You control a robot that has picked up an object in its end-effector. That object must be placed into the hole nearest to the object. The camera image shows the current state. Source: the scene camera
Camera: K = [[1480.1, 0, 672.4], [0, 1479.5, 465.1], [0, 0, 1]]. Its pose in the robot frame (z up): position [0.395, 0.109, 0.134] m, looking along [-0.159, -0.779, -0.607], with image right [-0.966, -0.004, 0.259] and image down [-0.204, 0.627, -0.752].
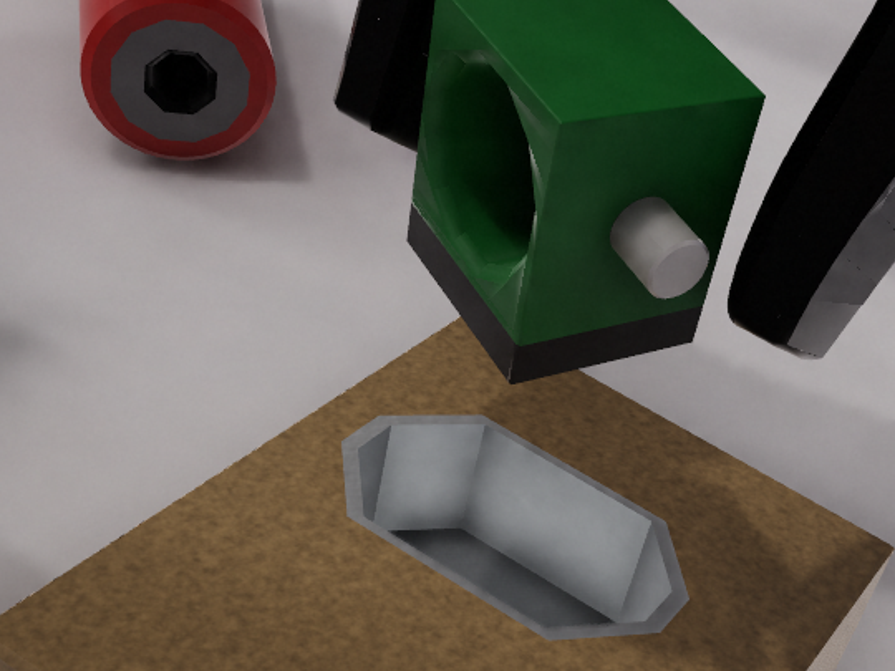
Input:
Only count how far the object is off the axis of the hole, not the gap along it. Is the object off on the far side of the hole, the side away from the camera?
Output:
Yes
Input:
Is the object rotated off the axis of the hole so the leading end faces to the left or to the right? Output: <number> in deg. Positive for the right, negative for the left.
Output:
2
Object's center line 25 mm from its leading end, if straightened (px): (609, 54)
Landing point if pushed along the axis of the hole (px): (494, 509)
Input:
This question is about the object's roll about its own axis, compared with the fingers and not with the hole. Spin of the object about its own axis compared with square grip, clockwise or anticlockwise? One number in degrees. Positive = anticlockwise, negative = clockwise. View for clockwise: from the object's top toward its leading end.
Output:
-27
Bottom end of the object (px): (548, 293)
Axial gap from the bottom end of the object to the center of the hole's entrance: 28 mm
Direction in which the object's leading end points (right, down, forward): [-0.22, 0.70, 0.68]
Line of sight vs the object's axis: 53°
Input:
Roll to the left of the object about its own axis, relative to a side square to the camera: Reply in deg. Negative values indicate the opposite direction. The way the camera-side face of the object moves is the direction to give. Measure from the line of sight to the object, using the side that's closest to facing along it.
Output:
-36
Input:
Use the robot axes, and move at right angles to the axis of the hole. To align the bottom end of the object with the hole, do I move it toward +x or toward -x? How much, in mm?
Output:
-x, 2 mm
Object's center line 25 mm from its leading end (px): (596, 62)
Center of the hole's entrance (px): (512, 519)
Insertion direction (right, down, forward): [-0.26, 0.75, 0.61]
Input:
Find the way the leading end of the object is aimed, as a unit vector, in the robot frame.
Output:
[-0.04, -0.09, -1.00]
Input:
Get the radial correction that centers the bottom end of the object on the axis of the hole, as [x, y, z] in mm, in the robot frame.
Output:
[-2.1, 1.0, 0.0]
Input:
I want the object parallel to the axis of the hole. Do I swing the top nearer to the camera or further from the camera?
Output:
Further
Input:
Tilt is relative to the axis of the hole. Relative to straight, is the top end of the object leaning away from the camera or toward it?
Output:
It leans 5 degrees toward the camera.
